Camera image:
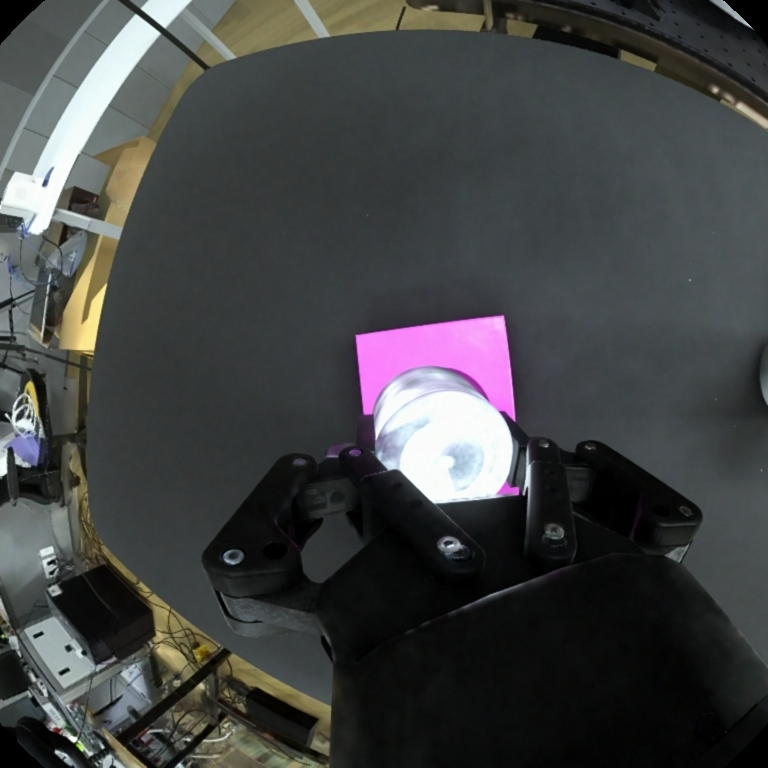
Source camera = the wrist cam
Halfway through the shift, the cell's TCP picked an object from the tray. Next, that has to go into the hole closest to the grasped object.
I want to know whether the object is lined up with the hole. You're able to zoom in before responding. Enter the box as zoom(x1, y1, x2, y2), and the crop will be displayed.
zoom(360, 330, 560, 530)
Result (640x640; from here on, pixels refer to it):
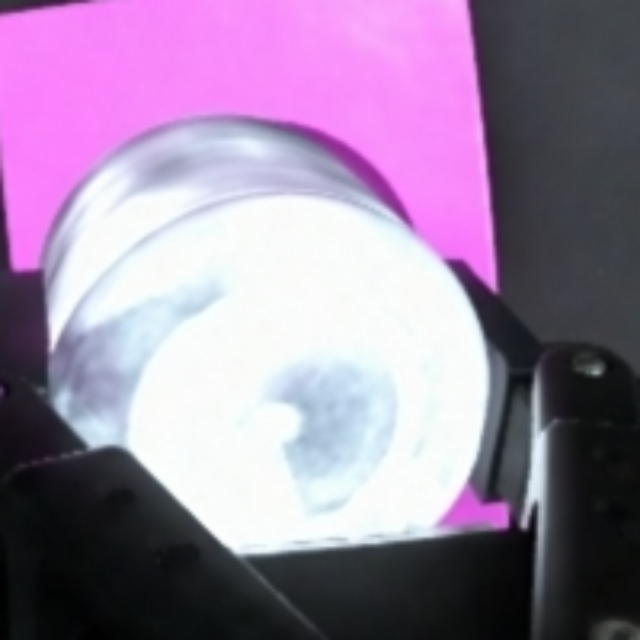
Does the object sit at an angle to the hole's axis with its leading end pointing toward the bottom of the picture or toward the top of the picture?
Up
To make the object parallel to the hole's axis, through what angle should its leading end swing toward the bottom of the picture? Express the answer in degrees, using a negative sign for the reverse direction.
13
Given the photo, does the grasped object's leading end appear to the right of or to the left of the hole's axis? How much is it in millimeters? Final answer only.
4.4 mm left
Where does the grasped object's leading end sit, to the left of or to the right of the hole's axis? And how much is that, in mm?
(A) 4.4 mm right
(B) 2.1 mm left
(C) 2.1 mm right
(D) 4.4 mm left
D
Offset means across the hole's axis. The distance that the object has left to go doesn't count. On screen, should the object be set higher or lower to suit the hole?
lower
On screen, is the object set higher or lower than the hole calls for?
higher
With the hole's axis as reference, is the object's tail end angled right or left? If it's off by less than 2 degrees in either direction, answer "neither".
Right
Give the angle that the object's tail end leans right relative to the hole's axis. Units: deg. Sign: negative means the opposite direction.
18
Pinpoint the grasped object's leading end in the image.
[204, 301]
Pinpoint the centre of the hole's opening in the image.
[248, 298]
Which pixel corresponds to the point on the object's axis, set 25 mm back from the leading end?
[230, 360]
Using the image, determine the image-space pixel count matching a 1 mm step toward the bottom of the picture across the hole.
5.4
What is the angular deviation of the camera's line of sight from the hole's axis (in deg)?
11
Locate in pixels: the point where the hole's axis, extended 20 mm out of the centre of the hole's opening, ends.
[232, 313]
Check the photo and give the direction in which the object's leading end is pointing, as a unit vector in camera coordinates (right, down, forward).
[-0.04, -0.24, 0.97]
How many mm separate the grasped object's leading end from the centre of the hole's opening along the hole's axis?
Can't tell exactly when looking along the axis: probably 17 to 39 mm. A side view would settle it.
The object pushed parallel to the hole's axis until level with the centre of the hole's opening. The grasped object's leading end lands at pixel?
[225, 285]
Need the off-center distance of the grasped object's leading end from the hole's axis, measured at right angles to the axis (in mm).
4.9
